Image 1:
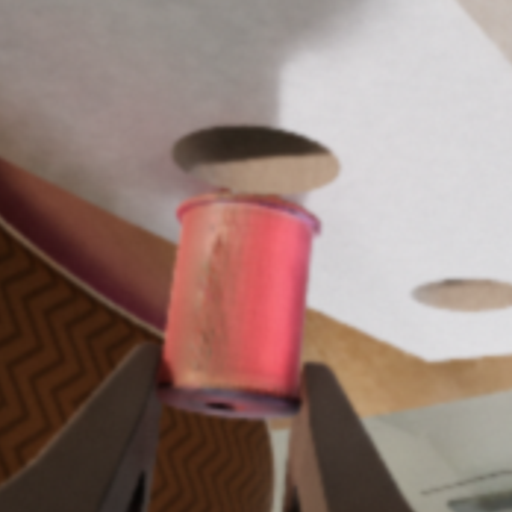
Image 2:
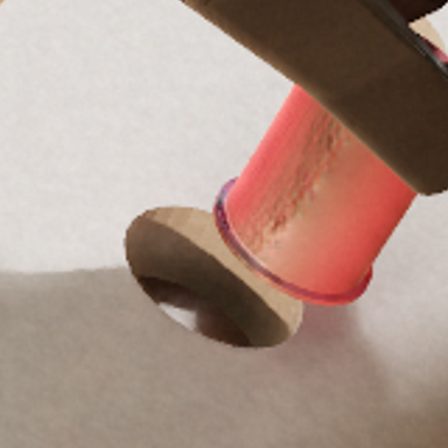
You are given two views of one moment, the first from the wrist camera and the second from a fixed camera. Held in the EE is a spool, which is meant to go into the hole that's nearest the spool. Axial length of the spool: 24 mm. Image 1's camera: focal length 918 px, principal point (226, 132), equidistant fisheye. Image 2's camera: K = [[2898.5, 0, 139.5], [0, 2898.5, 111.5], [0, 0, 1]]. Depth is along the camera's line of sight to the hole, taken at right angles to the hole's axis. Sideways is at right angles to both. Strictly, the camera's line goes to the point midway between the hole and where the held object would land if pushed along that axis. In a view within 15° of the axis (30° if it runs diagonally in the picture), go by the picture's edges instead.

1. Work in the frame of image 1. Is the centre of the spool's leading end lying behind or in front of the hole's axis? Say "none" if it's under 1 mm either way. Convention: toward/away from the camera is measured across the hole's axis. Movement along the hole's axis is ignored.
behind
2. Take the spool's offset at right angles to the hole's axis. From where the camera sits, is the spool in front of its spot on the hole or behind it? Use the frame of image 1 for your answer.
behind
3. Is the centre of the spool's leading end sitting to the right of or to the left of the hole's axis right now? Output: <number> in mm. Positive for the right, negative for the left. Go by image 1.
0.0
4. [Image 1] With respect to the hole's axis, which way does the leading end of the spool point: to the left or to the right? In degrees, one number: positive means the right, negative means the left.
1
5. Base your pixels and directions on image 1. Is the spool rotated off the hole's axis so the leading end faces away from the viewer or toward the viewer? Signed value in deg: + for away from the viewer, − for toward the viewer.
-1
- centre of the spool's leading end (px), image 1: (249, 215)
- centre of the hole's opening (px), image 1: (255, 163)
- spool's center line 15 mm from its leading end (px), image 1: (235, 333)
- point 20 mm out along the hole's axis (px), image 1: (237, 327)
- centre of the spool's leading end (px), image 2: (290, 245)
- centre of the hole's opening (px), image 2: (215, 275)
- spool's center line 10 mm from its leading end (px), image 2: (334, 173)
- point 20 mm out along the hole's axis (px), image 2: (300, 128)
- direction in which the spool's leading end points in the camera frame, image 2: [-0.41, 0.73, 0.55]
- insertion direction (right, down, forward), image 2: [-0.39, 0.74, 0.55]
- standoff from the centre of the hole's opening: 3.9 mm
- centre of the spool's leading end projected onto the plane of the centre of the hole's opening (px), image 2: (274, 272)
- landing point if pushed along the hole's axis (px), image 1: (252, 187)
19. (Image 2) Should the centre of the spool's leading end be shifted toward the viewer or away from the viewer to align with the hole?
toward
